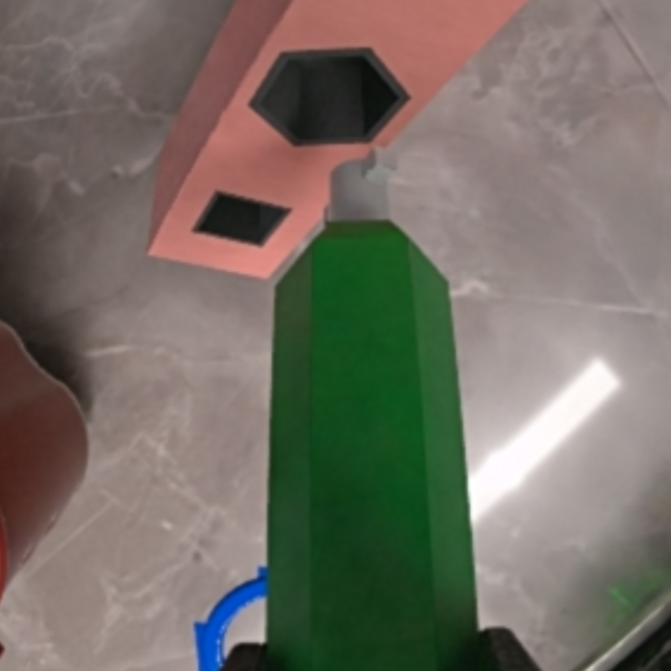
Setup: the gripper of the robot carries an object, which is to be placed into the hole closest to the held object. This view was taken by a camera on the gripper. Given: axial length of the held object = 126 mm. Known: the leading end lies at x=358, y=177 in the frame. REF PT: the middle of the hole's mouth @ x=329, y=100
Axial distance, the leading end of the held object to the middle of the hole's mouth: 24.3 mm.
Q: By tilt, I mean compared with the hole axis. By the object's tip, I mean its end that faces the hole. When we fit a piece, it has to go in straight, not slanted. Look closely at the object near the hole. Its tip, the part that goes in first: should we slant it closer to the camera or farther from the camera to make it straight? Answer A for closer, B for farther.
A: A
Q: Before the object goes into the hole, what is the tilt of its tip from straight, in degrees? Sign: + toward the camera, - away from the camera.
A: -6°
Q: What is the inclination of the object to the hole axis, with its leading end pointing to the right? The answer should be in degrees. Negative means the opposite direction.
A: 1
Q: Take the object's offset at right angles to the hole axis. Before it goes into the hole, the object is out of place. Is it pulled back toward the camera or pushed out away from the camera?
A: Pulled back
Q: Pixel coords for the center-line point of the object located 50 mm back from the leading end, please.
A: x=365, y=401
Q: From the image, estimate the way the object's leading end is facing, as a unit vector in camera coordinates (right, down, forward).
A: [-0.02, -0.88, 0.48]
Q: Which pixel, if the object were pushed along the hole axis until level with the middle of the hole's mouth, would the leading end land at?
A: x=353, y=93
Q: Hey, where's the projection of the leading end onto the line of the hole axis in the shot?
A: x=331, y=185
